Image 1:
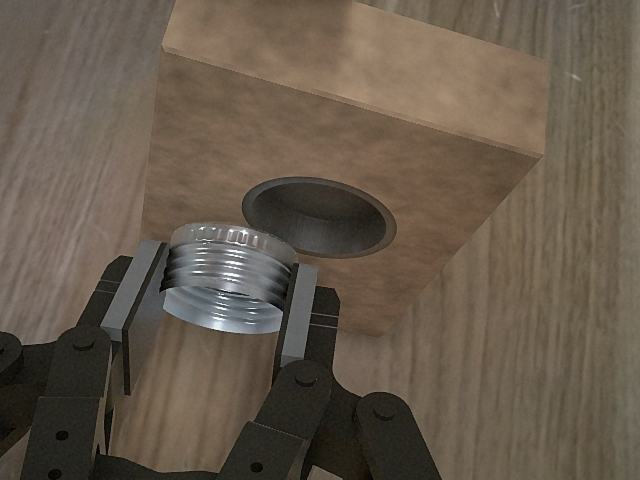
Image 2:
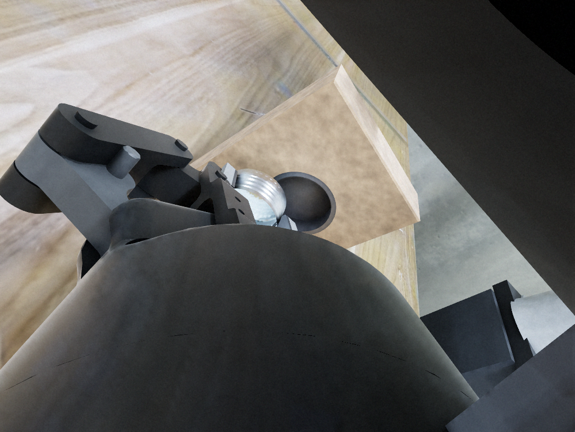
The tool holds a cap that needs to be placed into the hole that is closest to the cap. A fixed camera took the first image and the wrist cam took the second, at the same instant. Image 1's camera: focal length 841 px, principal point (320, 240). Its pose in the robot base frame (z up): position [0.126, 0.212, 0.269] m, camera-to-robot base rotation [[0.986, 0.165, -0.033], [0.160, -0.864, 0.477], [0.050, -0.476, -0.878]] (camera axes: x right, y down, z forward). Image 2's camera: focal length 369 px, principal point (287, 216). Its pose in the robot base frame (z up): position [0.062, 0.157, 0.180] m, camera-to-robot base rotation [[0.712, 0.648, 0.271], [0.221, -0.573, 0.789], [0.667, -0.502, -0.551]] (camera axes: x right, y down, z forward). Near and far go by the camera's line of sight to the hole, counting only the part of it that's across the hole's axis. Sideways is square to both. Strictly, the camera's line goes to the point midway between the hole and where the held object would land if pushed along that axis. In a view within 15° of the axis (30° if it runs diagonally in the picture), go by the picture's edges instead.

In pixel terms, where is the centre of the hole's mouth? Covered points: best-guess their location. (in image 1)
(318, 220)

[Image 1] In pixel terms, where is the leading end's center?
(235, 248)

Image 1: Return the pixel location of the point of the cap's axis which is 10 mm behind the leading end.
(228, 281)

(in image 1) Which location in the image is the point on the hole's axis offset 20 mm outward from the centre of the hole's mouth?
(306, 287)

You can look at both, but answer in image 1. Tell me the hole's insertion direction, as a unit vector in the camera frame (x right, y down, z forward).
[0.16, -0.86, 0.48]

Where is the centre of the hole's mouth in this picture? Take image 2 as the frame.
(298, 205)

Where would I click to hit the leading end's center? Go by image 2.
(255, 195)

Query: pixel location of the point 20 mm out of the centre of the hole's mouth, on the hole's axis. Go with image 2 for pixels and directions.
(290, 226)

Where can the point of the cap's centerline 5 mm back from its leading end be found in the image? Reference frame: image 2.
(252, 201)

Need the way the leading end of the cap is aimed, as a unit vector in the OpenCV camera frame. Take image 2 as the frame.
[0.26, -0.63, 0.73]

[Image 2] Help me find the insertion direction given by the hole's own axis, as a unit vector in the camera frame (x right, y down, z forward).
[0.22, -0.57, 0.79]

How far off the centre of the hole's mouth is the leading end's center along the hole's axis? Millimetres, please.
7 mm

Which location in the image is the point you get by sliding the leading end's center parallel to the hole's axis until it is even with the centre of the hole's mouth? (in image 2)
(259, 188)

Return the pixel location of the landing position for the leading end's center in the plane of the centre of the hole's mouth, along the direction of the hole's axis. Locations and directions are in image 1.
(241, 225)

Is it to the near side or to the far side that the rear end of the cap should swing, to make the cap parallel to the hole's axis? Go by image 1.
Near side

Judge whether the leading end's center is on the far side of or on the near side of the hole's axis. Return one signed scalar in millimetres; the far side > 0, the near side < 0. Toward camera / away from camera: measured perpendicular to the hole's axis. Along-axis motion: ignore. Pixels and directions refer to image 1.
12

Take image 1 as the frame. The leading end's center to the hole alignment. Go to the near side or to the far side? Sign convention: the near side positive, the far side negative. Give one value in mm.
12

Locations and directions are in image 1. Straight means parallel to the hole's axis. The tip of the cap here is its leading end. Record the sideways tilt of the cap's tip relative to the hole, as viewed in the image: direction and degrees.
Left, 2°

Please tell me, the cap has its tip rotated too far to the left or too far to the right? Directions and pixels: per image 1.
Too far to the left.

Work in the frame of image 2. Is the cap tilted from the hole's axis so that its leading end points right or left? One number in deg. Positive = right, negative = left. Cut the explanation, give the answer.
1
